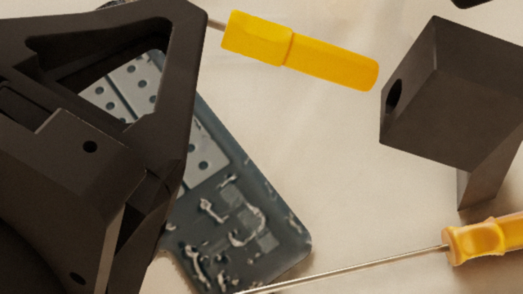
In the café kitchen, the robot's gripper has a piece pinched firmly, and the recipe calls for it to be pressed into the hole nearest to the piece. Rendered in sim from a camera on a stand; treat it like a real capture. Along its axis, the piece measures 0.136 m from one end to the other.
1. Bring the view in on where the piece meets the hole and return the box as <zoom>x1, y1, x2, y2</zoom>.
<zoom>270, 0, 450, 180</zoom>
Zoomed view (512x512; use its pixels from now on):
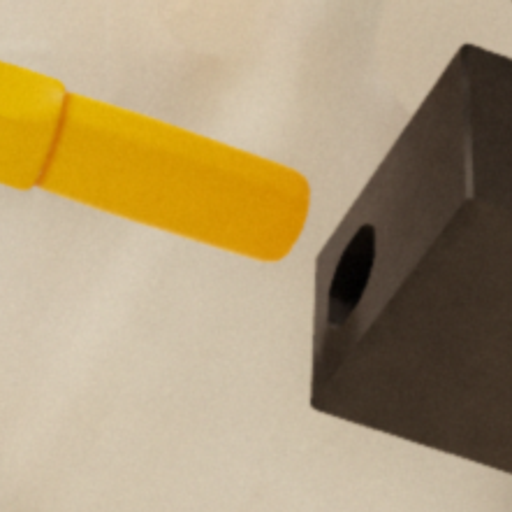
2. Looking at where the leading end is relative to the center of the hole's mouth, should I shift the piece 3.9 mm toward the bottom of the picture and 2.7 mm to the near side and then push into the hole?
Yes. It's already straight, so go ahead.
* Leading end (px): (297, 222)
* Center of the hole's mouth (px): (350, 276)
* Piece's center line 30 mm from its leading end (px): (53, 140)
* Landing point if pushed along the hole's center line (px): (355, 242)
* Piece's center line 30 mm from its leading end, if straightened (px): (54, 139)
